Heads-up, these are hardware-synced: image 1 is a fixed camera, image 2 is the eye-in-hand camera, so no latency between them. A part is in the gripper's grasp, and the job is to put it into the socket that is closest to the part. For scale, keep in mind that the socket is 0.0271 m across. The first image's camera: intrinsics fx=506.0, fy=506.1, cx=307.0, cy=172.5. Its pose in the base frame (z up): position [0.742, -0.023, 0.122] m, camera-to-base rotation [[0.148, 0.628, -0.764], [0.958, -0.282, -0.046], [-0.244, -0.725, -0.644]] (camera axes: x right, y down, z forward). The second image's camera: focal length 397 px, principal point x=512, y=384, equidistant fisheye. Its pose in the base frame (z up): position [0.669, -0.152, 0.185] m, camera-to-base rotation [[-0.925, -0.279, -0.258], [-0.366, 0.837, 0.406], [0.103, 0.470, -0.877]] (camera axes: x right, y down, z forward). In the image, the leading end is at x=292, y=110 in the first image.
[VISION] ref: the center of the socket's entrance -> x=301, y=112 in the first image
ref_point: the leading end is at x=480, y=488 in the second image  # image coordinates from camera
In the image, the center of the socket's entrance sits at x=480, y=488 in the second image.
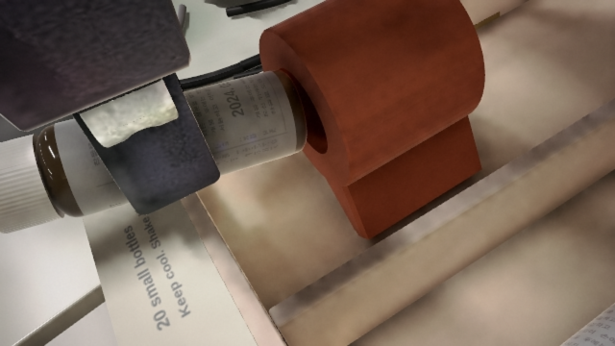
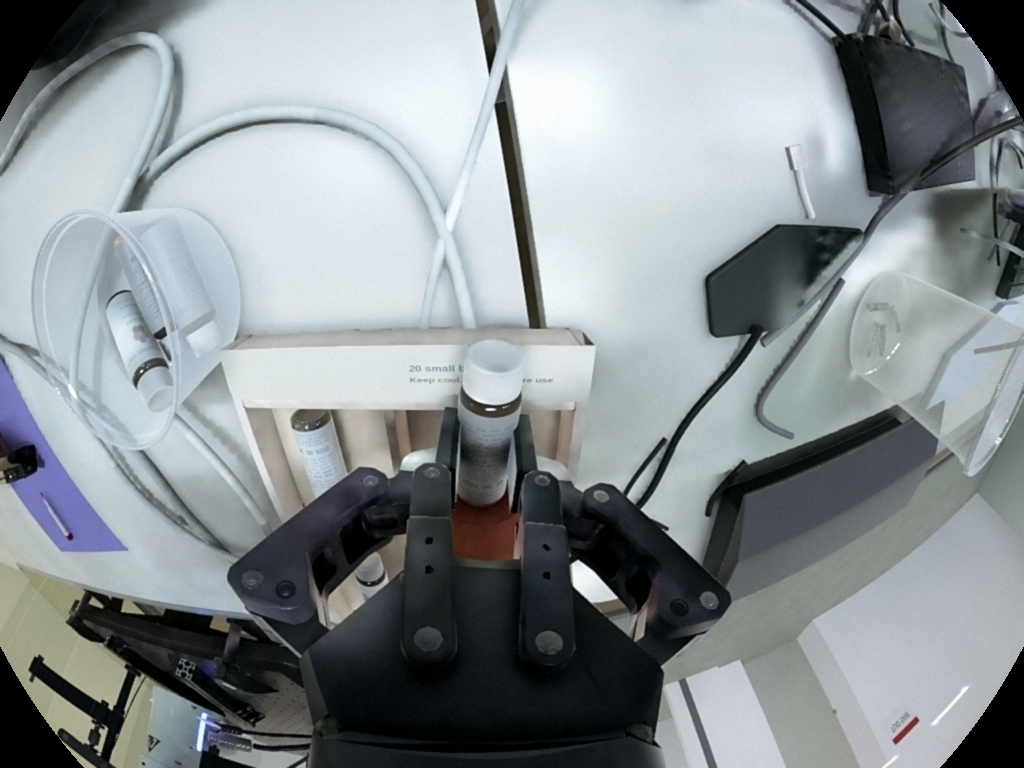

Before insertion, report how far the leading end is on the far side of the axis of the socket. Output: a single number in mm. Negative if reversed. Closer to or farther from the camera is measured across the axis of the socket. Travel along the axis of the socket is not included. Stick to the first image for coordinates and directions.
-2
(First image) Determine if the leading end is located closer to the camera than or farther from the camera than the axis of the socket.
closer
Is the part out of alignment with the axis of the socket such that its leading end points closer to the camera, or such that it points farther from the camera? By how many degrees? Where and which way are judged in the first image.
farther, 3°
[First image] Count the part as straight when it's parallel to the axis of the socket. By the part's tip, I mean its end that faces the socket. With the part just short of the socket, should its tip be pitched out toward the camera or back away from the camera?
Out toward the camera
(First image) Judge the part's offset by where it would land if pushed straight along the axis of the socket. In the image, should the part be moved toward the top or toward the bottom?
Bottom
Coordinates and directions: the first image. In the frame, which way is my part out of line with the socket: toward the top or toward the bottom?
top
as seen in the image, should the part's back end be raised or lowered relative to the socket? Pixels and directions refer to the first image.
it should be lowered.
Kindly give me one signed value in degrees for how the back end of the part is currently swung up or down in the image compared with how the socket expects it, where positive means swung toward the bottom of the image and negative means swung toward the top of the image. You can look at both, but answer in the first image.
-12°
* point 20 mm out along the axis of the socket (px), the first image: x=240, y=145
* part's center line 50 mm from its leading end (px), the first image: x=109, y=159
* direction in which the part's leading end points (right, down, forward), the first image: [0.91, -0.29, 0.29]
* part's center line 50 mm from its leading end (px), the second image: x=488, y=413
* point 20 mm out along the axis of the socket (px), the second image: x=479, y=457
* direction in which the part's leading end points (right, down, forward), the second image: [-0.12, 0.77, 0.63]
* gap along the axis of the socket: 3 mm
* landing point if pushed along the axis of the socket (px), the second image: x=480, y=492
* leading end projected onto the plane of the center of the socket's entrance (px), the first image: x=300, y=105
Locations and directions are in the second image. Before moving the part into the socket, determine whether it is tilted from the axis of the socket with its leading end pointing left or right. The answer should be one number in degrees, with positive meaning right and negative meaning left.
-5
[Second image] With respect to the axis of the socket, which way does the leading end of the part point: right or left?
left
